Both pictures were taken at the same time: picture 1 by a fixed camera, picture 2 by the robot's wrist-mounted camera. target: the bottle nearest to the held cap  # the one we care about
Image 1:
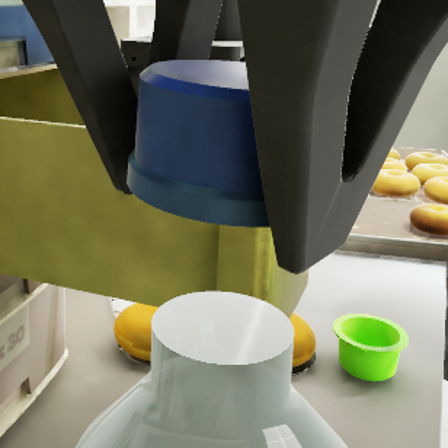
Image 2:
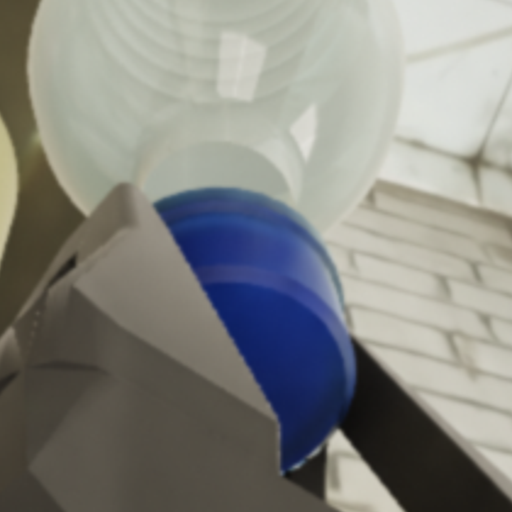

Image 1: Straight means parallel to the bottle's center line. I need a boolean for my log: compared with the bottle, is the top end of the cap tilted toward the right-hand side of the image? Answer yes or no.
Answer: yes
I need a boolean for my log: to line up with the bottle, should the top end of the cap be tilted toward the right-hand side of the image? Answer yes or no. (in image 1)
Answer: no
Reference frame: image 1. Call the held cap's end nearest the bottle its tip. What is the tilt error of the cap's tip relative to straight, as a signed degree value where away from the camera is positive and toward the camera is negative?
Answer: +2°
